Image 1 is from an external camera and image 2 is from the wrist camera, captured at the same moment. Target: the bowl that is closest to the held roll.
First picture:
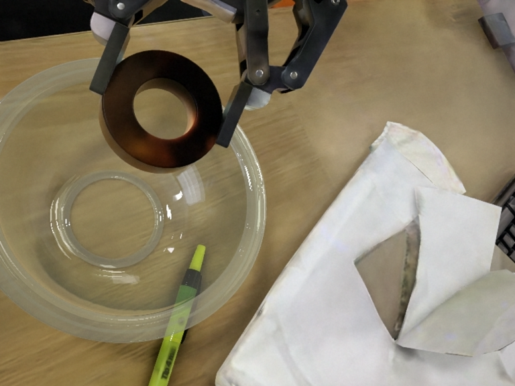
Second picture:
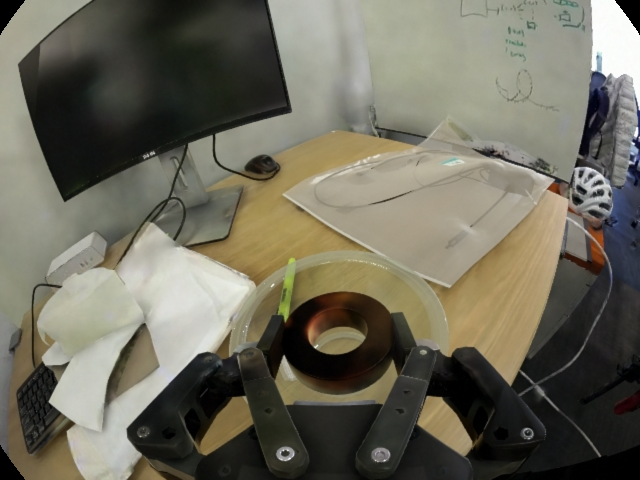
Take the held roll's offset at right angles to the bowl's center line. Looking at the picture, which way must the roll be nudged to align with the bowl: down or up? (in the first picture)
Down

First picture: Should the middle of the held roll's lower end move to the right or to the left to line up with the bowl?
Left

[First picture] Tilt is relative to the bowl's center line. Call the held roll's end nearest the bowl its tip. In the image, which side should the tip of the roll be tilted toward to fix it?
Left

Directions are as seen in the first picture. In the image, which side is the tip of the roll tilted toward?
Right

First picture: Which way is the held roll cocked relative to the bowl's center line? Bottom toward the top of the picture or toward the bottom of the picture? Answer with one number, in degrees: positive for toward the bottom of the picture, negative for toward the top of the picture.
-9

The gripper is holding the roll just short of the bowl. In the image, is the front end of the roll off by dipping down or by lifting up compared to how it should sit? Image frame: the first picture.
up

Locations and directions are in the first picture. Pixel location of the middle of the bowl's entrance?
(135, 186)

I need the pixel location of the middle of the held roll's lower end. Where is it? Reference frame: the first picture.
(158, 117)

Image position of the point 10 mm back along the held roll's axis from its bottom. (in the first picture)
(162, 112)

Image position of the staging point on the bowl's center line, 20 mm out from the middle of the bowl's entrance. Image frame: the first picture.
(143, 176)

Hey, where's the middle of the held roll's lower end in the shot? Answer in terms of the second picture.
(340, 348)

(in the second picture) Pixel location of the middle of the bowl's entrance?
(337, 327)

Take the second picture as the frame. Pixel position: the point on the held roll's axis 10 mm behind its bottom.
(338, 338)

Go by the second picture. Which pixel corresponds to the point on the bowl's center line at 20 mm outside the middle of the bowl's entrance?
(334, 313)

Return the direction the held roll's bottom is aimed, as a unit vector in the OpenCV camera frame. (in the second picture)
[0.15, 0.85, 0.50]

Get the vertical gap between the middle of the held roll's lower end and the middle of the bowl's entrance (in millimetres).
29.2

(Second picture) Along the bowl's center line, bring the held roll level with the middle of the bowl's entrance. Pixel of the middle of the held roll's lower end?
(344, 365)

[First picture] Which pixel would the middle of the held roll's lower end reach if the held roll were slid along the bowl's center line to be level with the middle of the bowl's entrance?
(145, 137)

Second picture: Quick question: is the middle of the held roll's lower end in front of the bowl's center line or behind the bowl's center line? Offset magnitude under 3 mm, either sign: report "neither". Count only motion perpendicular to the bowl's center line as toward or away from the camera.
In front

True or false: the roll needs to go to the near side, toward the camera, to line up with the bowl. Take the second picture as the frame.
False
